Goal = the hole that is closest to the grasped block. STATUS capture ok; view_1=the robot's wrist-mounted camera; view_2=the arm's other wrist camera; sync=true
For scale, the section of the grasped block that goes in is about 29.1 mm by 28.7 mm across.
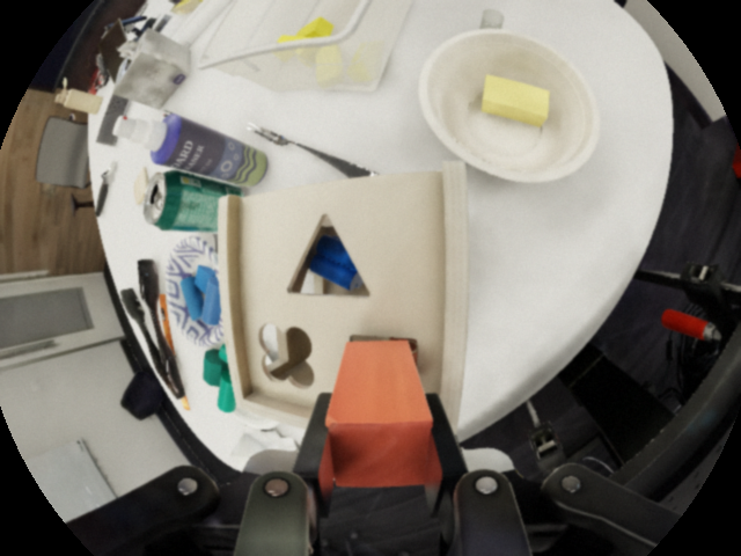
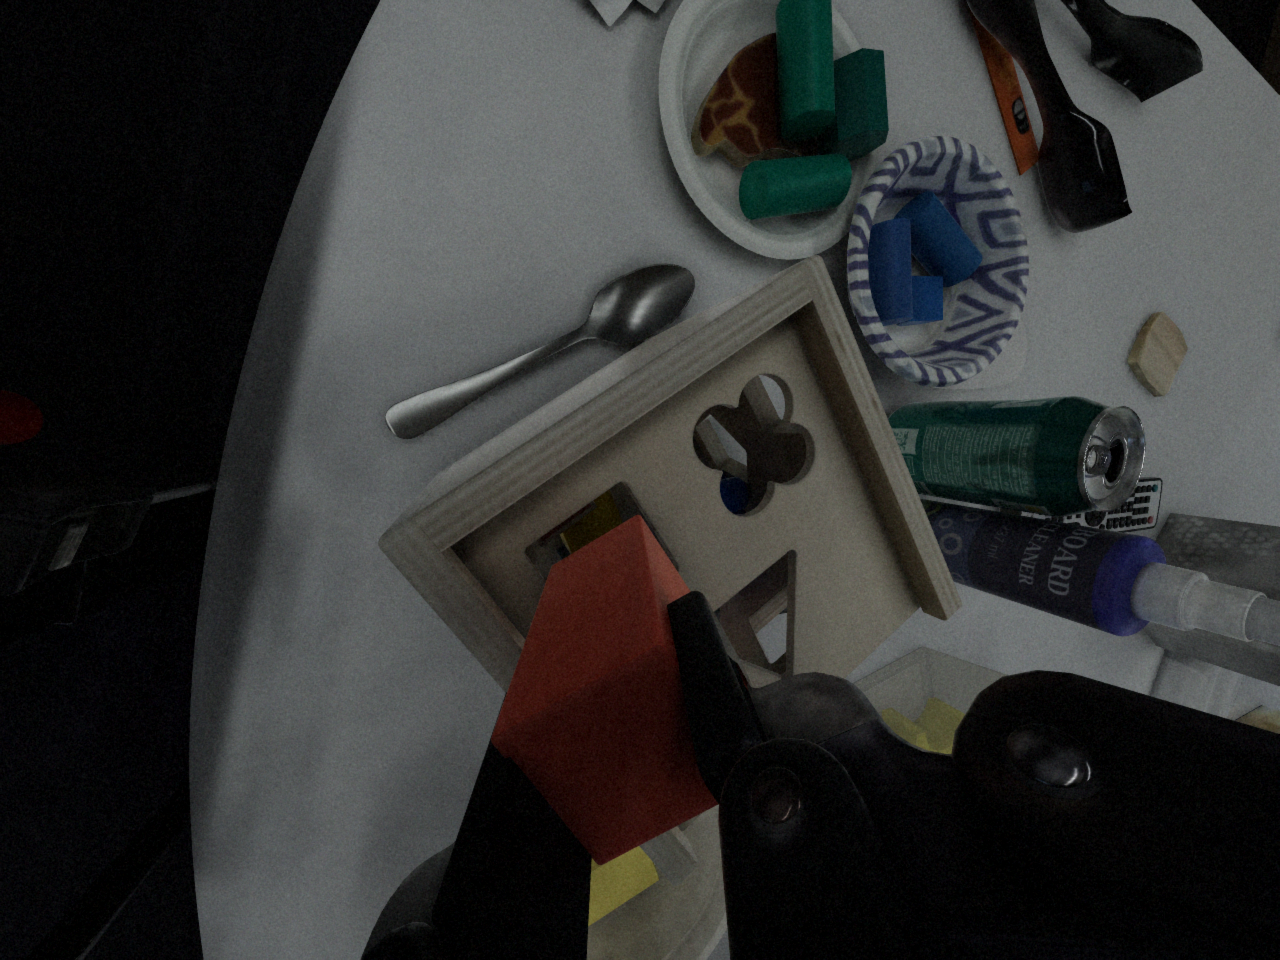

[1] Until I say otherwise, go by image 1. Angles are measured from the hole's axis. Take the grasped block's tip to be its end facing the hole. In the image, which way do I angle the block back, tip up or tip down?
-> Tip down

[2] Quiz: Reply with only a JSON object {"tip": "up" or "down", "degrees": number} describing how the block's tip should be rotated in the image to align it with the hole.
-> {"tip": "down", "degrees": 4}

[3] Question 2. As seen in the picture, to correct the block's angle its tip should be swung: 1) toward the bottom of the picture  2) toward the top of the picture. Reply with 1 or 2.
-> 1

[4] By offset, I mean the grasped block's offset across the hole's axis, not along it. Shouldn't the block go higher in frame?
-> No

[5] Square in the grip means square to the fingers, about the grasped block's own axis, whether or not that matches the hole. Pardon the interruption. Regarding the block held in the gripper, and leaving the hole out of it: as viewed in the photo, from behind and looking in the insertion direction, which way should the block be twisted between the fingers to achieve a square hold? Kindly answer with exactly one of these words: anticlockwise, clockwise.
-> clockwise

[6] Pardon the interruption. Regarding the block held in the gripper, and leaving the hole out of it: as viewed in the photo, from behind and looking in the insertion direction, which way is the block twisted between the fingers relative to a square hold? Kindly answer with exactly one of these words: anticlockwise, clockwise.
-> anticlockwise

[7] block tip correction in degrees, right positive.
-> 17
